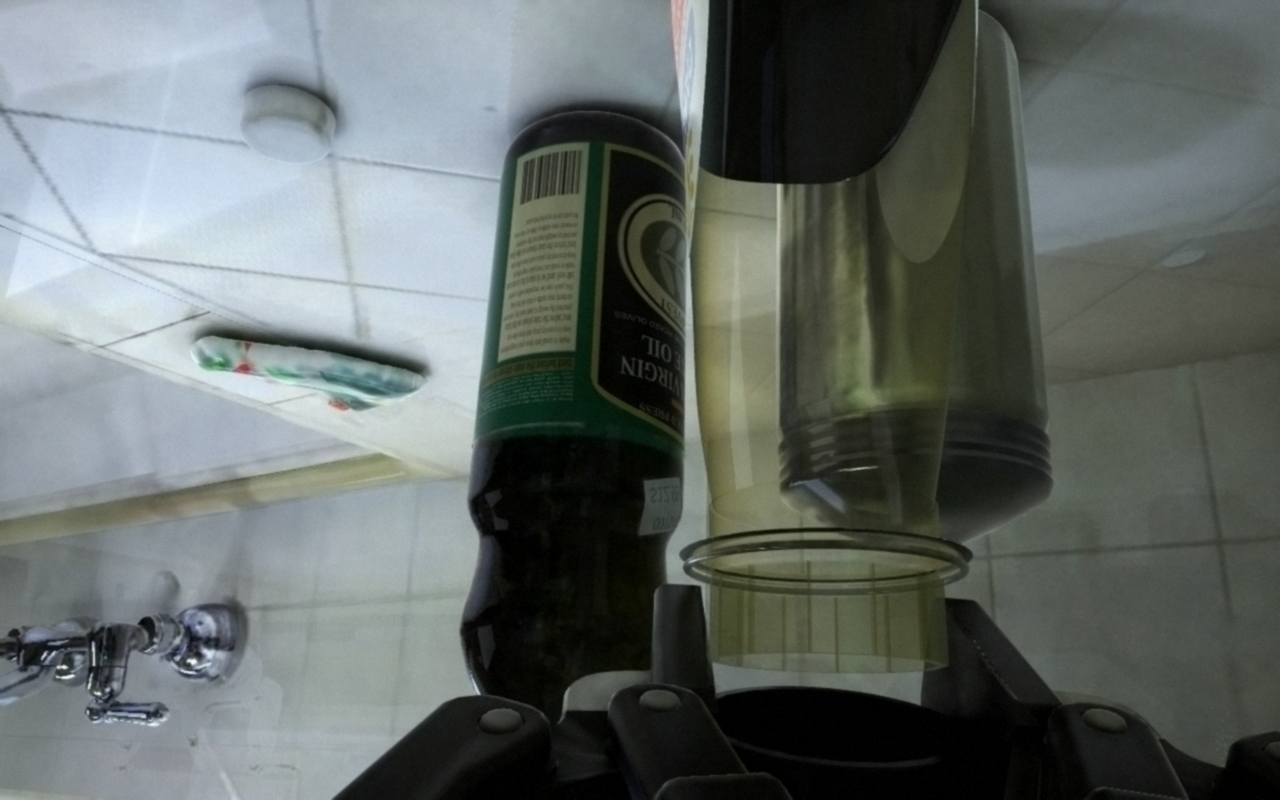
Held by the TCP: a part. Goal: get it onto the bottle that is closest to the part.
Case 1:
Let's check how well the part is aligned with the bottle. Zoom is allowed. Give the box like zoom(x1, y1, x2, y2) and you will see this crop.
zoom(610, 370, 1040, 800)
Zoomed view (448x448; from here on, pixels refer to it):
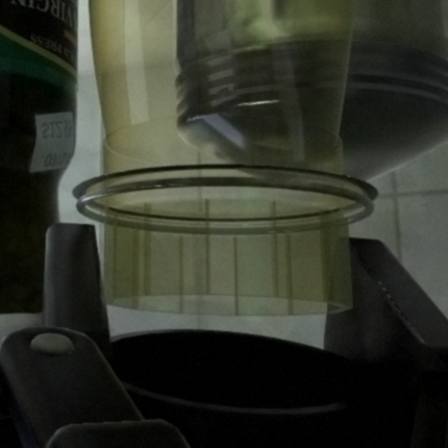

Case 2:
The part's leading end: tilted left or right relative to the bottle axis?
right

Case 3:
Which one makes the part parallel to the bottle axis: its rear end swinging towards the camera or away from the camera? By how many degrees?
towards, 17°

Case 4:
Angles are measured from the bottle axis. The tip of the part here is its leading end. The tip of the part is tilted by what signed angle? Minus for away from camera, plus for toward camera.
+17°
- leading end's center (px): (227, 364)
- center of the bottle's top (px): (223, 306)
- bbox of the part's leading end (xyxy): [81, 327, 380, 414]
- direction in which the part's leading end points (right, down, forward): [0.05, -1.00, 0.03]
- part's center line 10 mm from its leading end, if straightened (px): (229, 442)
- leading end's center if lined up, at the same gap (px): (225, 364)
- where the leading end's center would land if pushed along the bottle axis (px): (225, 306)
